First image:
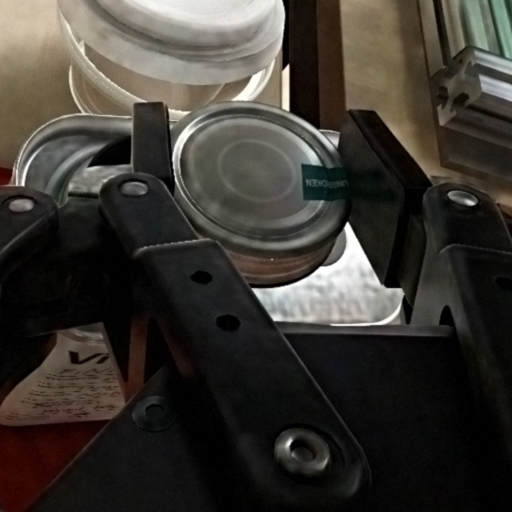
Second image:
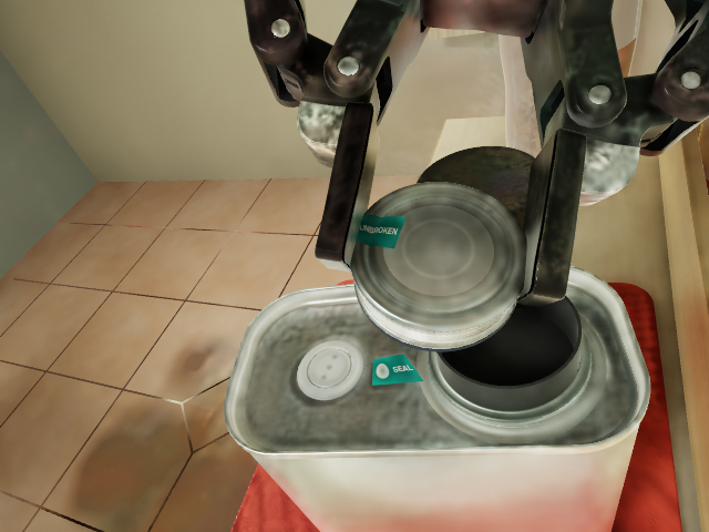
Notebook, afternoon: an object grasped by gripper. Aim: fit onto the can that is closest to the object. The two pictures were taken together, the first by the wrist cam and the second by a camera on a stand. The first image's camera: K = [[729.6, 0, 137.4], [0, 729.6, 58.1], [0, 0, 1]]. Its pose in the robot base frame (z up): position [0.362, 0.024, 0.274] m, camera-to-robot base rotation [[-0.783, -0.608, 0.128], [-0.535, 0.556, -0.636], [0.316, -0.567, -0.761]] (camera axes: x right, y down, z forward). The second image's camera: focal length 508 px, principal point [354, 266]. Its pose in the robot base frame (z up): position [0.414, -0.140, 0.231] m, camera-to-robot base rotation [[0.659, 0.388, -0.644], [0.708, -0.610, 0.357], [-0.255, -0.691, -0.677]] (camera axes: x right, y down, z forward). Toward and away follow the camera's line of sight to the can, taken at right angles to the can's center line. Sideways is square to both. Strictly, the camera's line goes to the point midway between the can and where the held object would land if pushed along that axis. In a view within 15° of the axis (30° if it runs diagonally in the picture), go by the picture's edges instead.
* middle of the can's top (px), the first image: [156, 202]
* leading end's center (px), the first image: [244, 204]
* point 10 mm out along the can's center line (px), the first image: [170, 184]
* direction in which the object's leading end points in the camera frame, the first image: [-0.10, 0.73, 0.67]
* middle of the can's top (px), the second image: [503, 325]
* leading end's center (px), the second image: [435, 275]
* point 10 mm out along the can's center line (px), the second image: [500, 301]
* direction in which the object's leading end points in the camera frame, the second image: [0.08, 0.53, 0.84]
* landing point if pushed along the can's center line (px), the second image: [443, 311]
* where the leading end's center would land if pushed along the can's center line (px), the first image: [219, 229]
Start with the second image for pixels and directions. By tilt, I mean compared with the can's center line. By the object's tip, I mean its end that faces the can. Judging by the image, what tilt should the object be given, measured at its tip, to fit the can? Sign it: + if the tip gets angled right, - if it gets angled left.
10°
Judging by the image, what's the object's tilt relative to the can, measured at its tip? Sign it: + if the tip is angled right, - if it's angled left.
-10°
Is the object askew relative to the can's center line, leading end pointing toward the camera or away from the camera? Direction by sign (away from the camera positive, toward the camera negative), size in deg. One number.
+13
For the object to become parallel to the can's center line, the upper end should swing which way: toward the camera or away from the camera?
away
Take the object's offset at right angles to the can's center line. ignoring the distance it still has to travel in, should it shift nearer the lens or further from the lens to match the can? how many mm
nearer the lens, 7.6 mm
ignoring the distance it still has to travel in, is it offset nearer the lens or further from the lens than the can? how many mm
further from the lens, 7.6 mm
